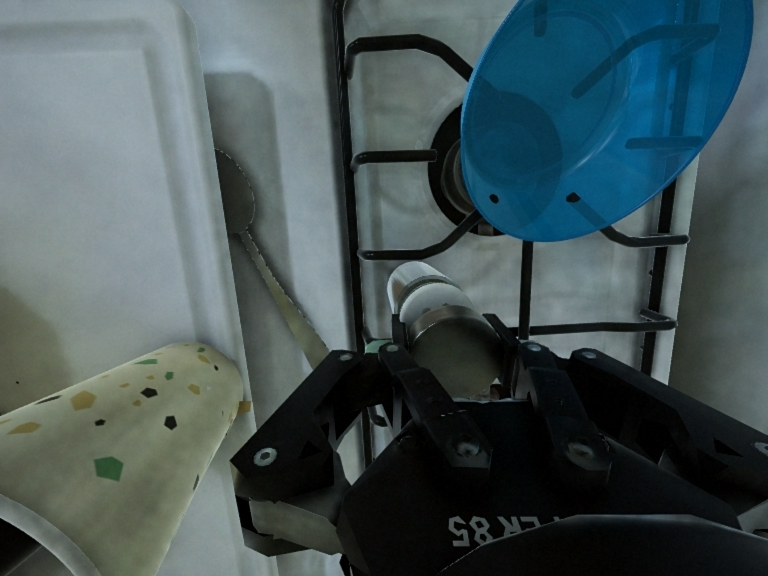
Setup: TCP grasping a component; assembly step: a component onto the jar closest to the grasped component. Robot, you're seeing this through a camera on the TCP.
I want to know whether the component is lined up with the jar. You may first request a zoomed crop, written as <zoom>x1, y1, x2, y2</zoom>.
<zoom>340, 250, 520, 430</zoom>
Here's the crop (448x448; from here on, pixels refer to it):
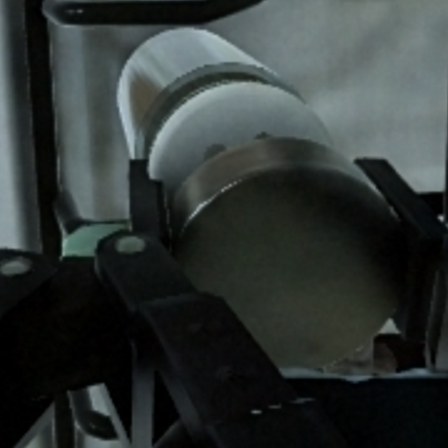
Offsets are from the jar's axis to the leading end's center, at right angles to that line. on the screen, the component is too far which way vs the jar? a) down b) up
a
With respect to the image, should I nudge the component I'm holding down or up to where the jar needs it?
up
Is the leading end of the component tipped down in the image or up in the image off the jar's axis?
up
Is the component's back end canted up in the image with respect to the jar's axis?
no
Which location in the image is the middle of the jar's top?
[246, 182]
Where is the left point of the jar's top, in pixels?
[149, 183]
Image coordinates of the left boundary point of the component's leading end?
[161, 238]
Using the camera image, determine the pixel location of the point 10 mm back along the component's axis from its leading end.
[283, 265]
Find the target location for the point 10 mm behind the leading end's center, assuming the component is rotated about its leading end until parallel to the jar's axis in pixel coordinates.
[285, 259]
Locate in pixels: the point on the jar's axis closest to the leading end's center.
[253, 192]
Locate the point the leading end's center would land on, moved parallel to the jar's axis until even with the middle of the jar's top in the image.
[264, 226]
